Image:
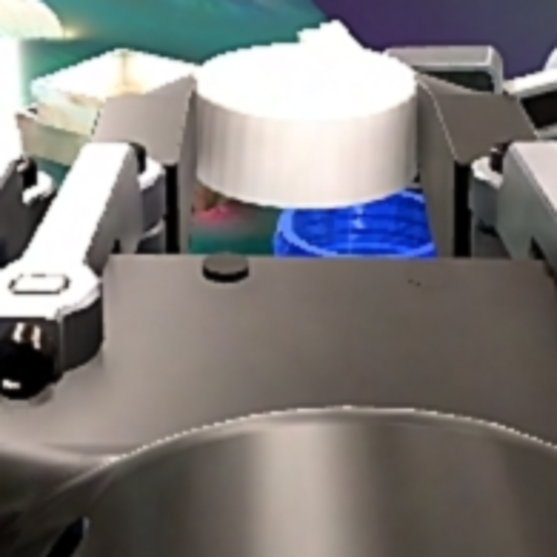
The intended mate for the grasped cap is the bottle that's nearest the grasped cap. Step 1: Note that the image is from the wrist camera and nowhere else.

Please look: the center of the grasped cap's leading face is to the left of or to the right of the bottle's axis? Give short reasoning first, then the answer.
Bottom at [305, 164], bottle at [366, 221]
Gap along the axis ≈ 14.0 mm
Pushed straight on, it lands at [306, 245]
Its miss has a component of 60.1 px to the left
Scale that way ≈ 6.0 px/mm
Offset = 60.1 / 6.0 = 10.0 mm
So: Left

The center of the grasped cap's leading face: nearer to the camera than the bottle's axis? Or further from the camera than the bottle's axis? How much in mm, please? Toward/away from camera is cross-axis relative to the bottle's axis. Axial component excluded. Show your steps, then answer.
Bottom at [305, 164], bottle at [366, 221]
Gap along the axis ≈ 14.0 mm
Pushed straight on, it lands at [306, 245]
Its miss has a component of 24.1 px nearer to the camera
Scale that way ≈ 2.6 px/mm
Offset = 24.1 / 2.6 = 9.3 mm
So: 9.3 mm nearer

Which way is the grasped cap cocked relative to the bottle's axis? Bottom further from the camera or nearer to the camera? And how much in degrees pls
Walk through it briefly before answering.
If it were straight, the grasped cap would be seen about 68° from end-on
It's seen about 69° from end-on
Its upper end leans 69 - 68 = 1° further from the camera, so its bottom points nearer to the camera
So: 1° nearer
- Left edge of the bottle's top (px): [277, 221]
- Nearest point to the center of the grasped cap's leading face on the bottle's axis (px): [365, 143]
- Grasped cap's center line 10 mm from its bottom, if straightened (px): [303, 105]
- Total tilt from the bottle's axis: 2°
